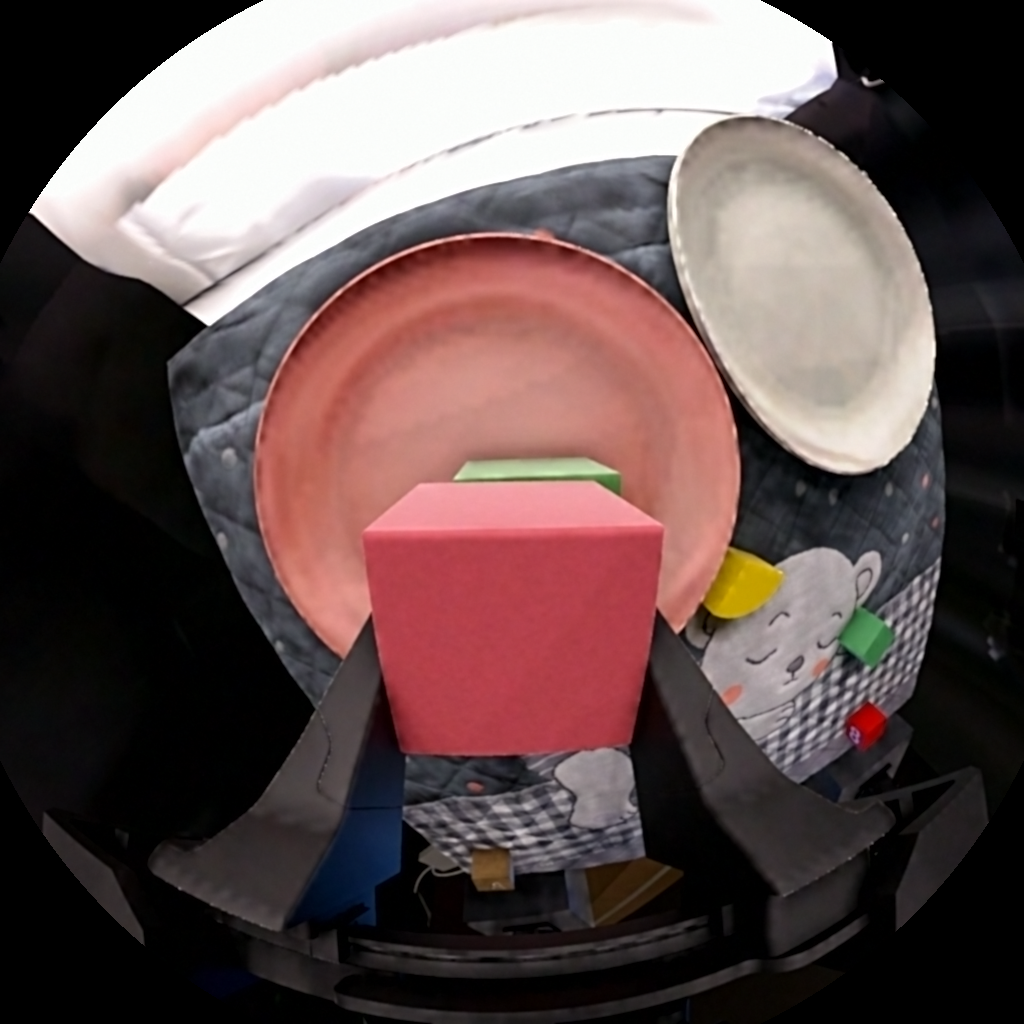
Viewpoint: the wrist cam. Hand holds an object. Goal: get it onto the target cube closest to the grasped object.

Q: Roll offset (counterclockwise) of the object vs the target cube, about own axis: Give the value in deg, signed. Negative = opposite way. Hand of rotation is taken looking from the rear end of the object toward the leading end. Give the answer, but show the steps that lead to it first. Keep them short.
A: Across its leading end, its midline runs from (424, 566) to (591, 563)
Matched to the target cube, that would run from (424, 568) to (591, 561)
So it's rolled about 1° clockwise
So: -1
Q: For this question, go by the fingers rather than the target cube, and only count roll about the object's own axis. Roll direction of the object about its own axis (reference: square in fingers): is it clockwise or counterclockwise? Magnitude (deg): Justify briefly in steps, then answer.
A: Across its leading end, its midline runs from (424, 566) to (591, 563)
Square in the fingers, that would run from (424, 568) to (591, 561)
So it's rolled about 1° clockwise
So: 1 degree clockwise
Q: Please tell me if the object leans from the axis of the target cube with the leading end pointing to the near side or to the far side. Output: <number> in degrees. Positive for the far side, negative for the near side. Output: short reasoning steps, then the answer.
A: Leading end at (508, 565)
30 mm back along its center line: (512, 613)
If it were straight, that would be at (511, 614)
The difference has a component of 0.8 px to the near side
At about 3.93 px/mm, that's 0.8 / 3.93 = 0.2 mm
Its rear end leans asin(0.2 / 30) = 0° that way
So: 0
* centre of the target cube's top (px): (540, 558)
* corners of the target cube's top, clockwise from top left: (450, 478), (623, 472), (615, 624), (463, 633)
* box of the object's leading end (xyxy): [418, 480, 594, 638]
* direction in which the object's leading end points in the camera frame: [-0.04, -0.23, 0.97]
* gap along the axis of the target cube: 3.2 mm
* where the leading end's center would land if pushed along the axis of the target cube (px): (508, 562)
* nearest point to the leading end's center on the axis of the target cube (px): (541, 561)
